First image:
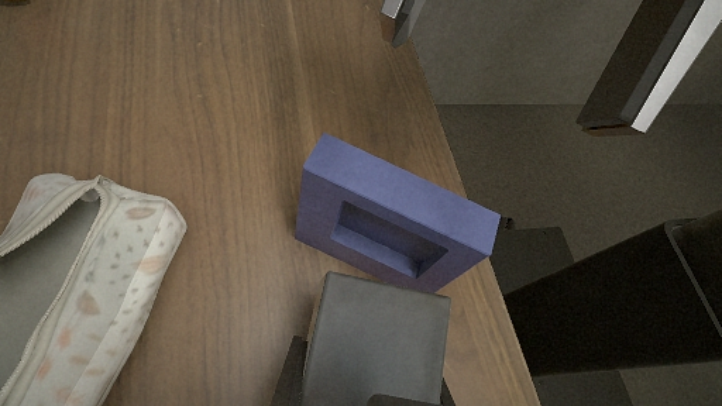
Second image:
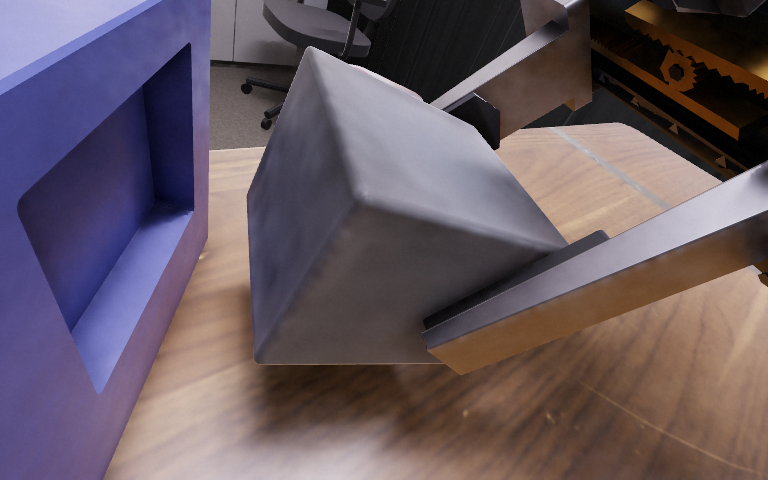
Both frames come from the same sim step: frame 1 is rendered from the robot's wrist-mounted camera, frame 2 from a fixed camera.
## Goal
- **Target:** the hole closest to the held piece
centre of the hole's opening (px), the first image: [383, 243]
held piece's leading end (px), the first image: [379, 286]
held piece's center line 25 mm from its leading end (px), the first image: [369, 341]
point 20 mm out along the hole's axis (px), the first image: [369, 277]
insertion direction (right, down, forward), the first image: [0.38, -0.78, 0.50]
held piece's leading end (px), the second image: [280, 195]
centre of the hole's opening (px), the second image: [147, 208]
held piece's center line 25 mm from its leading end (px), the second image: [376, 219]
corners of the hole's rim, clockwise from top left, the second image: [13, 203], [191, 40], [194, 210], [98, 397]
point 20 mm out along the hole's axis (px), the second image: [251, 229]
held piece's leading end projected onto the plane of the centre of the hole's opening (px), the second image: [156, 167]
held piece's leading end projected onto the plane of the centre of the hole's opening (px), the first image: [396, 243]

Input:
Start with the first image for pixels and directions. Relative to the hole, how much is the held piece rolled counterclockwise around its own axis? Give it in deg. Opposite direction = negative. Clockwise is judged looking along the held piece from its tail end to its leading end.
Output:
-2

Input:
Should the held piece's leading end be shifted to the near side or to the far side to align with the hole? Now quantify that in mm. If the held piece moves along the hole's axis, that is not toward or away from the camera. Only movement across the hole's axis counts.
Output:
far side, 5.6 mm

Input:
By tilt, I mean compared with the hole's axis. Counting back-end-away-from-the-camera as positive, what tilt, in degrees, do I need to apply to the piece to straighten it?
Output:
-14 degrees

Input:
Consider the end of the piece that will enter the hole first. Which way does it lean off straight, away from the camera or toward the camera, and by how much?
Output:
Toward the camera, 14°

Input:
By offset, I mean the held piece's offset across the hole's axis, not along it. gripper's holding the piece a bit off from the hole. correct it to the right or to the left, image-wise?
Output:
to the left

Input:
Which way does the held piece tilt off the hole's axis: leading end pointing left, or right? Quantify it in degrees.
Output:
left, 12°

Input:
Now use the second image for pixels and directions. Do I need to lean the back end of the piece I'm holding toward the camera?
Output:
Yes.
